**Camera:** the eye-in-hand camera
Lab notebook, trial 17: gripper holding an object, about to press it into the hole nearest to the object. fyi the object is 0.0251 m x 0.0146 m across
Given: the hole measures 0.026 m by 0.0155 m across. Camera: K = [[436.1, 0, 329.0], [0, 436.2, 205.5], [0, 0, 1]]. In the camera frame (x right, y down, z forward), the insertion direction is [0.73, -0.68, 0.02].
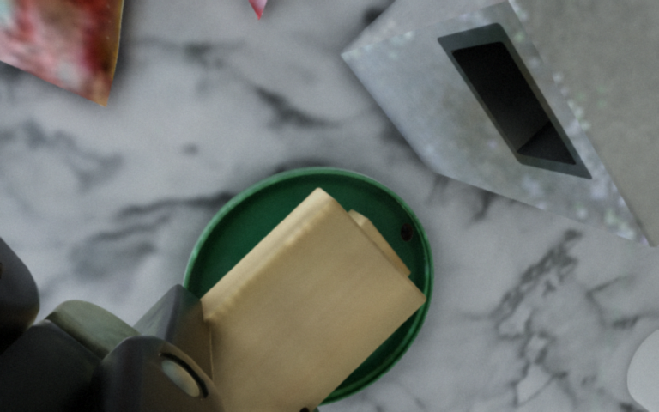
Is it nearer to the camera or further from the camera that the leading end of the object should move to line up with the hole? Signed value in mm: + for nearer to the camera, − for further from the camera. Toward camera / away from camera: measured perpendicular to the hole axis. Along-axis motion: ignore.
3
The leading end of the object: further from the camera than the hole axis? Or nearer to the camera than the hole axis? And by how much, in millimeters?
Further, 3 mm
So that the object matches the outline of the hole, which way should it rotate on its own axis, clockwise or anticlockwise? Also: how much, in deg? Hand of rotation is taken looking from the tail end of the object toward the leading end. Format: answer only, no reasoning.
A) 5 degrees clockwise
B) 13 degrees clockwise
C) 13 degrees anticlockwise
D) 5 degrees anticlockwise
A
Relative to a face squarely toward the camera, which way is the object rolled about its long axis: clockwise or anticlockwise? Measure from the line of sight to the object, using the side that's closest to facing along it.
Clockwise
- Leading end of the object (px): (371, 240)
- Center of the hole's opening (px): (511, 106)
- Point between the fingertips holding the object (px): (208, 383)
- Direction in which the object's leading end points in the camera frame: [0.72, -0.69, 0.02]
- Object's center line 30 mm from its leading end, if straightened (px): (250, 353)
